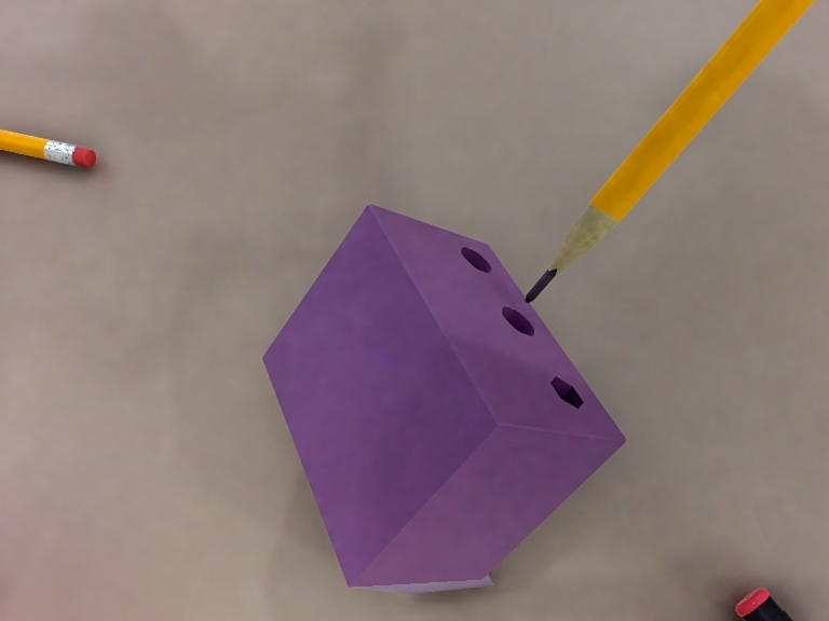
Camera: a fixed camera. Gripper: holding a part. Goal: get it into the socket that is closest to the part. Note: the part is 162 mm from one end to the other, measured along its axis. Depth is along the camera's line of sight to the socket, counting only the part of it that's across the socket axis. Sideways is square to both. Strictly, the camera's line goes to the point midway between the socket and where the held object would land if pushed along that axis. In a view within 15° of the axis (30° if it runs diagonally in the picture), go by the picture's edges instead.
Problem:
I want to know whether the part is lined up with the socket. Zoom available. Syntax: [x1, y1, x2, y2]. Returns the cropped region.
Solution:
[470, 180, 650, 360]
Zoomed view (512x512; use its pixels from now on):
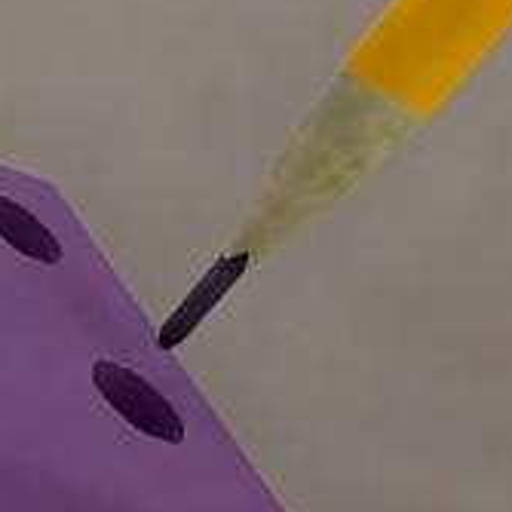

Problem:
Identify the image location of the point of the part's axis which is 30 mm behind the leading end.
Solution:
[420, 45]

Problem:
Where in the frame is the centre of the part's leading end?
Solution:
[161, 346]

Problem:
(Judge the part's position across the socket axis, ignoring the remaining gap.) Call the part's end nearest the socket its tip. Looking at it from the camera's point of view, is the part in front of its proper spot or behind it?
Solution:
behind

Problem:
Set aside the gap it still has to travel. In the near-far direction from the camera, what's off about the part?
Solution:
It's too far from the camera.

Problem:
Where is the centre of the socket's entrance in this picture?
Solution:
[138, 401]

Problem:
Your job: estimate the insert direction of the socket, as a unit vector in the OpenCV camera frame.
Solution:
[-0.56, 0.71, 0.43]

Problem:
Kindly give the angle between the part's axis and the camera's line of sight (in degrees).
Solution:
70°

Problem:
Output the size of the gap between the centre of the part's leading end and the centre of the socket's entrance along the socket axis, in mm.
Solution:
2.7 mm

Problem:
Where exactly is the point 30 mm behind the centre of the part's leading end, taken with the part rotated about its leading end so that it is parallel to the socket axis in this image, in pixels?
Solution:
[420, 44]

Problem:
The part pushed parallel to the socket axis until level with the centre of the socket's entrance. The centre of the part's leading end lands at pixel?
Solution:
[139, 371]

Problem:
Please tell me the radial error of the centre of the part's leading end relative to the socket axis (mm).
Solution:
5.2 mm
